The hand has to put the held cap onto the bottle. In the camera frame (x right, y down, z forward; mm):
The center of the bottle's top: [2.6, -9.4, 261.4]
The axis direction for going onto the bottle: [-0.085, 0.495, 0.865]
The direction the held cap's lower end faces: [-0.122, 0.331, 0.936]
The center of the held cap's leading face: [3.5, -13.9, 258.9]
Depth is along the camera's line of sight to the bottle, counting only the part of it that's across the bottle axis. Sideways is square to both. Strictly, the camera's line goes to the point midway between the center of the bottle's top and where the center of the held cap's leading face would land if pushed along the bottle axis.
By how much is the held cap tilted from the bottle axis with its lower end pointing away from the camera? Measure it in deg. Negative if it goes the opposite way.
10

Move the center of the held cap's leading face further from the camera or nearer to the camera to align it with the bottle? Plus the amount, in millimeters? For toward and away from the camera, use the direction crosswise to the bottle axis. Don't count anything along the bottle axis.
2.7 mm nearer

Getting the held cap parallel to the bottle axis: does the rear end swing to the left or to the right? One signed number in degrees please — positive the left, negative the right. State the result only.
4
